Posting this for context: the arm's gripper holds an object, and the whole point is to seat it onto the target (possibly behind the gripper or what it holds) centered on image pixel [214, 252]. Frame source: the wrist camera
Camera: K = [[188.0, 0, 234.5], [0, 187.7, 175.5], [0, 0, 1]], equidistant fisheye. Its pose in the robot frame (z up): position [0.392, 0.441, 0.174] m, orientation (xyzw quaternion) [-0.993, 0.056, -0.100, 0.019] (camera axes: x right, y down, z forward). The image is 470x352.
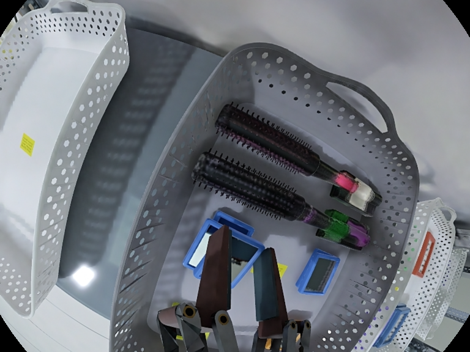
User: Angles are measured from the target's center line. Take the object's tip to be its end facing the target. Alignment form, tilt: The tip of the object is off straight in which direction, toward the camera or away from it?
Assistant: The tip is off straight by 15° toward the camera.
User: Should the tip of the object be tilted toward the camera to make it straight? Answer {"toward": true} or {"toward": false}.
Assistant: {"toward": false}
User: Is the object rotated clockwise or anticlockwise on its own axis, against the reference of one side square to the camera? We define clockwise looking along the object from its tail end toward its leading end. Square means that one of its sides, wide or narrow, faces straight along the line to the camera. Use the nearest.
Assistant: Anticlockwise
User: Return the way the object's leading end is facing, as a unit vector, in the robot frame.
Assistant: [-0.08, 0.26, -0.96]
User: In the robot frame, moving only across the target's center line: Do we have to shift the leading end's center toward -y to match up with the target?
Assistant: No
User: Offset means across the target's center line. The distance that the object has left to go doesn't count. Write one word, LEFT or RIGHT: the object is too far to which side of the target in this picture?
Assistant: RIGHT
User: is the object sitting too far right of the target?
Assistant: yes
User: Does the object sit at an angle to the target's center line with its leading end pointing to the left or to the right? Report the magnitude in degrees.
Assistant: 2° left
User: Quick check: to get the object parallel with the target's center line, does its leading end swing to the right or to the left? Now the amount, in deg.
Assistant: 2° right
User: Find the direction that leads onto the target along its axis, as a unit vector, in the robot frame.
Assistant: [0.00, 0.00, -1.00]
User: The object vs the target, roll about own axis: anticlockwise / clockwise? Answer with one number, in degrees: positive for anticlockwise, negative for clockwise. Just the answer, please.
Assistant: -2
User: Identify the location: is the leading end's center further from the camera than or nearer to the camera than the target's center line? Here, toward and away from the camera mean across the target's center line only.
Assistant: Further
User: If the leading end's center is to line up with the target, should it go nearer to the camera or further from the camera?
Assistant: Nearer
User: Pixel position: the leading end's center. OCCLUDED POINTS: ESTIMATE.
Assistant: (228, 258)
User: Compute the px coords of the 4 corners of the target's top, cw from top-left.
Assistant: (208, 217), (247, 238), (219, 282), (181, 265)
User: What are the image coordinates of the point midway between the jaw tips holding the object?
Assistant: (243, 244)
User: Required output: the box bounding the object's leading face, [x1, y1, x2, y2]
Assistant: [191, 224, 263, 285]
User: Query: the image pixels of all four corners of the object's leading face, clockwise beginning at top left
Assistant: (225, 224), (263, 243), (230, 285), (191, 271)
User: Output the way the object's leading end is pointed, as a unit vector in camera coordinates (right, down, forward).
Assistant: [-0.29, -0.20, 0.93]
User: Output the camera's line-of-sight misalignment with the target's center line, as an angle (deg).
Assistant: 21
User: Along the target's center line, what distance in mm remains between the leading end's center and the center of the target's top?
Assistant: Can't tell exactly from this far: roughly 9 to 28 mm. A closer look would help.
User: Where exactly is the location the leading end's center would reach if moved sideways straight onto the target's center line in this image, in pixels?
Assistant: (215, 258)
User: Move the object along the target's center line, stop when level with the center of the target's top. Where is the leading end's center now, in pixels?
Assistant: (225, 252)
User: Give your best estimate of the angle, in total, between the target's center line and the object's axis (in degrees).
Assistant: 16
